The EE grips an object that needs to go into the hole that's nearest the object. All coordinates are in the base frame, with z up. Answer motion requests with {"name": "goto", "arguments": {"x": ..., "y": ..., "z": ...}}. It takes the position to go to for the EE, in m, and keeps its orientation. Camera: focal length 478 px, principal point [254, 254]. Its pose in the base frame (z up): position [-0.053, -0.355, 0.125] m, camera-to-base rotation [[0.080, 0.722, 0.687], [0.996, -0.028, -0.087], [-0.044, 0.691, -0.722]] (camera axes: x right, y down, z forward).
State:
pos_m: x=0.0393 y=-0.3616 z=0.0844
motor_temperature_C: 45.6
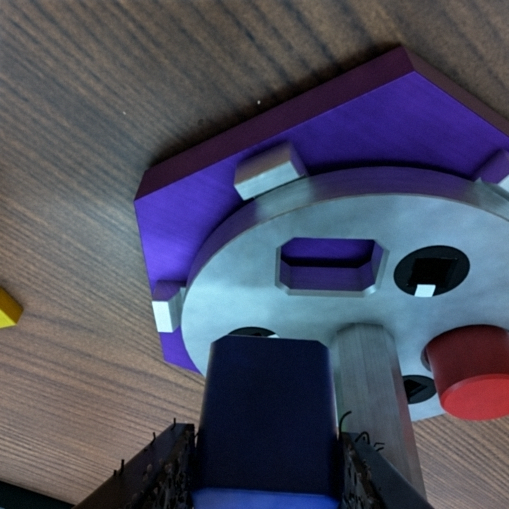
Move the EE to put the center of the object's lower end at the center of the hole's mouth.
{"name": "goto", "arguments": {"x": 0.0417, "y": -0.3459, "z": 0.0539}}
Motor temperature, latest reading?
45.6 C
